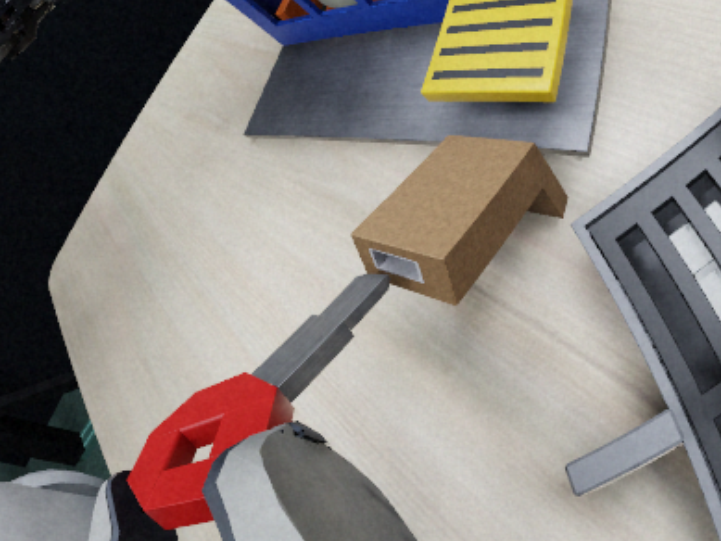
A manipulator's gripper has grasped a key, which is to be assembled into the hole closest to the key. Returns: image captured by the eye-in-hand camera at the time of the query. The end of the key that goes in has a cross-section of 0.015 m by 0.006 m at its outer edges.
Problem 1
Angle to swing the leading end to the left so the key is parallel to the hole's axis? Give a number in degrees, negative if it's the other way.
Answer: -1
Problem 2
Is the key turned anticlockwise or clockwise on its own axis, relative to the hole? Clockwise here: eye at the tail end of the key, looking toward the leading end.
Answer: anticlockwise
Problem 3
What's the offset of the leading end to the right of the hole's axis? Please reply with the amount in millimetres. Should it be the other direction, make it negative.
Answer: -2
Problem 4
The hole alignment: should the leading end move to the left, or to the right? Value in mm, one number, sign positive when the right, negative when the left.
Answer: 2
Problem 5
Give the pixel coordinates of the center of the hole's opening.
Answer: (395, 265)
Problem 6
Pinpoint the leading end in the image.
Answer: (378, 275)
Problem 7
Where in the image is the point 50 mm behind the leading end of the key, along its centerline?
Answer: (251, 407)
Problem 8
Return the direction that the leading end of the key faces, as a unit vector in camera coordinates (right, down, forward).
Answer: [0.71, -0.60, 0.37]
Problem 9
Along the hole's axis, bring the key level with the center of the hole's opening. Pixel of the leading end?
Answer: (391, 261)
